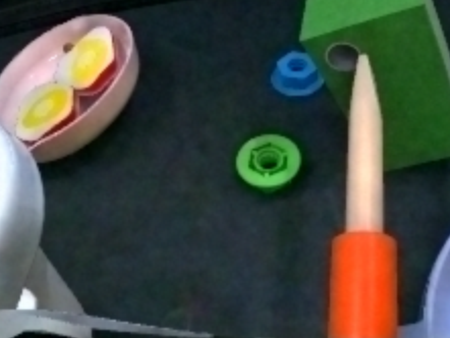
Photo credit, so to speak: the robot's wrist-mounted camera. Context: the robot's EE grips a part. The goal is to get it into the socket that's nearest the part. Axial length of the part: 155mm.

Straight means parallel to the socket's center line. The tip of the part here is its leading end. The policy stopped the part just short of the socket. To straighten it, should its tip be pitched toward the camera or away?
Its tip should be pitched away from the camera.
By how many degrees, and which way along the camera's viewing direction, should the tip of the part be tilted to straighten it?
5° away from the camera
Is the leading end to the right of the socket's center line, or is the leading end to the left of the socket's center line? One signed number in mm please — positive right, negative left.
10
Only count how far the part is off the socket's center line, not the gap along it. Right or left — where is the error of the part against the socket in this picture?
Right
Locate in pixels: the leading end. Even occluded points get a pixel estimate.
(366, 64)
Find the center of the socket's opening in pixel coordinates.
(343, 57)
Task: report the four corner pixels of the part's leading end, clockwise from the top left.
(358, 54), (367, 53), (374, 74), (366, 75)
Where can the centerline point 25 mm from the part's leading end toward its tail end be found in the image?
(365, 113)
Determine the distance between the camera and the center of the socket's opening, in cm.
19.3 cm
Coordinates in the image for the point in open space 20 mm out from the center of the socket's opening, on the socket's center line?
(341, 90)
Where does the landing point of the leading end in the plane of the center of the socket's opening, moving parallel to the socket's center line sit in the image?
(366, 54)
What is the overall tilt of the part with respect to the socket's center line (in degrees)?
5°
